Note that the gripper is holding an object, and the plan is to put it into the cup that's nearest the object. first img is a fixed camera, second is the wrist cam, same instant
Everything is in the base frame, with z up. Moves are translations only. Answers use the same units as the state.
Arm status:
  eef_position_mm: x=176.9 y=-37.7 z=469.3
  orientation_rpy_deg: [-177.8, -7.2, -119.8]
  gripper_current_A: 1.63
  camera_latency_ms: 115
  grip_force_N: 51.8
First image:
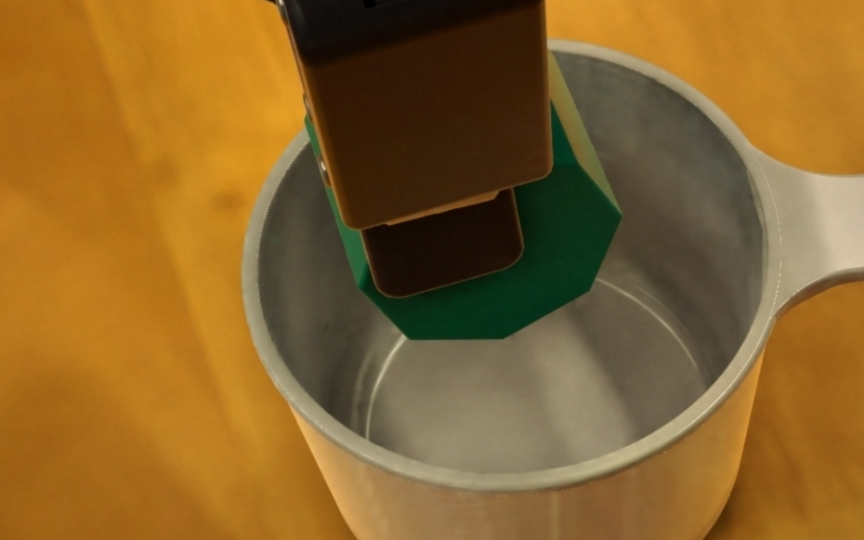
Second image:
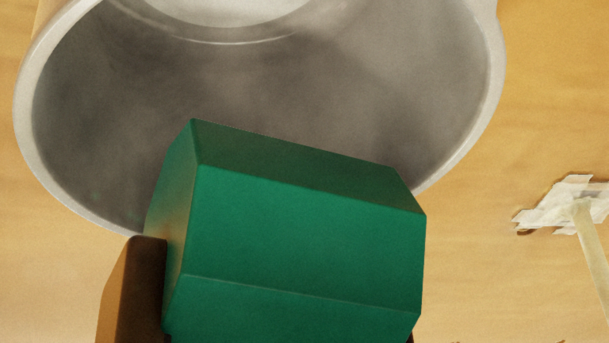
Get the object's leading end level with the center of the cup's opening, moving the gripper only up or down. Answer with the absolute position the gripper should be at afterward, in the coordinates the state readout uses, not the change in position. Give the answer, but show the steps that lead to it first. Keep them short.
Now at x=176.9 y=-37.7 z=469.3
Move by x=0.0 y=0.0 z=-6.0
x: 176.9 + 0.0 = 176.9
y: -37.7 + 0.0 = -37.7
z: 469.3 - 6.0 = 463.3
Final answer: x=176.9 y=-37.7 z=463.3
